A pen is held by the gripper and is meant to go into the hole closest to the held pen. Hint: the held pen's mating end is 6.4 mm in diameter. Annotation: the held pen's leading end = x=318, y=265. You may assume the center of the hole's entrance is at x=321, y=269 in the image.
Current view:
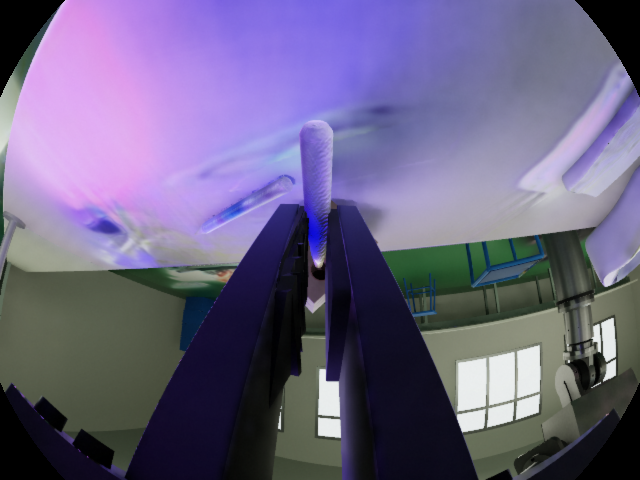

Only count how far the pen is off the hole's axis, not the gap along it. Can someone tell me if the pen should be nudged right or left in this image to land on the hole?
It should be nudged right.

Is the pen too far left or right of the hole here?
left

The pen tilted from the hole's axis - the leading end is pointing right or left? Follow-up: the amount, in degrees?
right, 4.7°

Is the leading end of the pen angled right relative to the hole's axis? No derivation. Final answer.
yes

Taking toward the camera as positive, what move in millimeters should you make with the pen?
-1.1 mm

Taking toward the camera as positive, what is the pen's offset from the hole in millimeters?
1.1 mm

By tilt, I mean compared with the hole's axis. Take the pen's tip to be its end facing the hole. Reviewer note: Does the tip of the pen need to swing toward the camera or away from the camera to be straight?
The tip needs to swing 11.4° away from the camera.

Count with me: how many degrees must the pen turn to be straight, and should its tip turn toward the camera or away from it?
11.4 degrees, away from the camera.
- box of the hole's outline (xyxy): [311, 259, 332, 280]
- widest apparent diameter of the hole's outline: 21 px
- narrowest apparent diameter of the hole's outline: 20 px
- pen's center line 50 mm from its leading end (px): x=317, y=169
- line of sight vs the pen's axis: 30.4°
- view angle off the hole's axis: 17.7°
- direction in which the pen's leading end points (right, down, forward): [0.00, 0.59, 0.80]
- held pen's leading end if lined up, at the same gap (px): x=322, y=263
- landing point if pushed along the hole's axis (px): x=317, y=271
